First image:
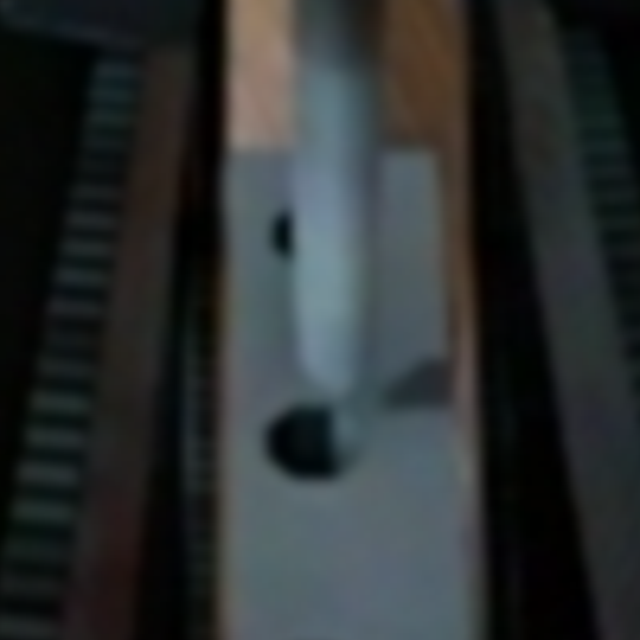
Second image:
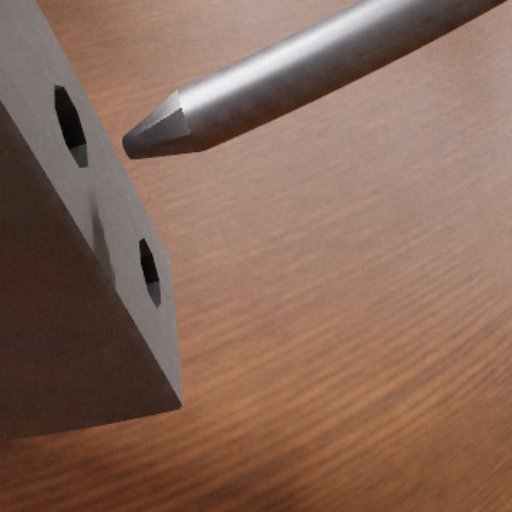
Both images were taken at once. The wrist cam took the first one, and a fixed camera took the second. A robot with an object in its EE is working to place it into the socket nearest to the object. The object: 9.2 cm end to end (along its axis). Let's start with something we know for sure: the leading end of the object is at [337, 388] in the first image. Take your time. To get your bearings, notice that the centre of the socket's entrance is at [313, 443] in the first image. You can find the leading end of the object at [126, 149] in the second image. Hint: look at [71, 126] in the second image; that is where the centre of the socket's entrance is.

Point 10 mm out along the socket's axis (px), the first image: [312, 385]
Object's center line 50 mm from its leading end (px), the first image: [338, 56]
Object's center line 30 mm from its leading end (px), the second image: [393, 23]
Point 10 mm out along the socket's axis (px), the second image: [161, 94]
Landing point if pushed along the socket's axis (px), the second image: [84, 163]
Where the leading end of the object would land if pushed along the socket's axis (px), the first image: [337, 414]
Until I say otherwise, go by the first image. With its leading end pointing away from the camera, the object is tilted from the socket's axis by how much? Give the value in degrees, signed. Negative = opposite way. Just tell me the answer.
6
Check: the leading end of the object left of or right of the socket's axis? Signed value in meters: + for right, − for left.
0.0023
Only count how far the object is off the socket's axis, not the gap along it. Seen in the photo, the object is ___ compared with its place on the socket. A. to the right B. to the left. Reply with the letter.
A
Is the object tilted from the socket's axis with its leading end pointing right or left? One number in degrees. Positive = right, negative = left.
0
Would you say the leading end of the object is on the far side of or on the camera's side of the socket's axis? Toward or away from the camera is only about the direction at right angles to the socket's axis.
Far side
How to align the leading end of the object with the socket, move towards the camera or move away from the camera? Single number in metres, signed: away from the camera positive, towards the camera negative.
-0.0035
